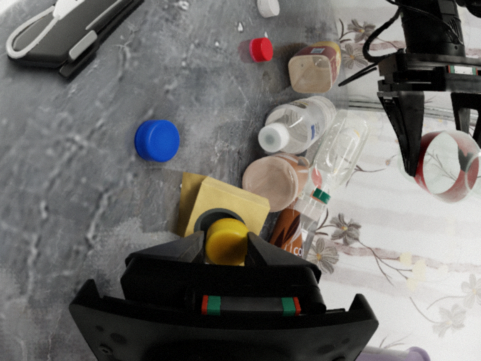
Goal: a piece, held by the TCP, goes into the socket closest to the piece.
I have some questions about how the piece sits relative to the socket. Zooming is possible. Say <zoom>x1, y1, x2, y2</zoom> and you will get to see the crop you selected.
<zoom>170, 170, 300, 300</zoom>
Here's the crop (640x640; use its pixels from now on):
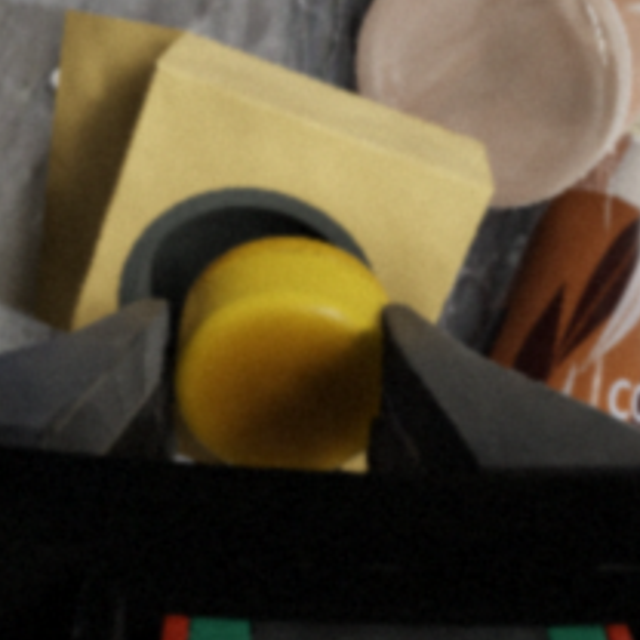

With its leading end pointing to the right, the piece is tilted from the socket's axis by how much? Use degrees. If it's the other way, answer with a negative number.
-6

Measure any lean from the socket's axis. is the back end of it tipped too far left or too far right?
right

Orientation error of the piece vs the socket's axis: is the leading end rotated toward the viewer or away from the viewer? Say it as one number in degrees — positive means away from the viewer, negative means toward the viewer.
-6

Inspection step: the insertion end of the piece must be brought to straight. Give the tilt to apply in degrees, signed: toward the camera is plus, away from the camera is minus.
-6°

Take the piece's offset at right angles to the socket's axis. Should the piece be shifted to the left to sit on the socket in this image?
Yes

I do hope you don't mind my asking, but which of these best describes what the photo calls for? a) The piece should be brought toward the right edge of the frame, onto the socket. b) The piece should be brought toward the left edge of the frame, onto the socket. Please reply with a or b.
b

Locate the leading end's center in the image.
(288, 329)

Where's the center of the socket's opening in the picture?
(248, 314)

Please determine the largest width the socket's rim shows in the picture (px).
229 px

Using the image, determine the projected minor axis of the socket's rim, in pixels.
204 px

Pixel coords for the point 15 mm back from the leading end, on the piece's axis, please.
(286, 389)

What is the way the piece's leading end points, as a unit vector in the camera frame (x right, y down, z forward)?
[-0.03, -0.32, 0.95]

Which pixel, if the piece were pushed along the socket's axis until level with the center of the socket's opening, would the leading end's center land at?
(290, 321)
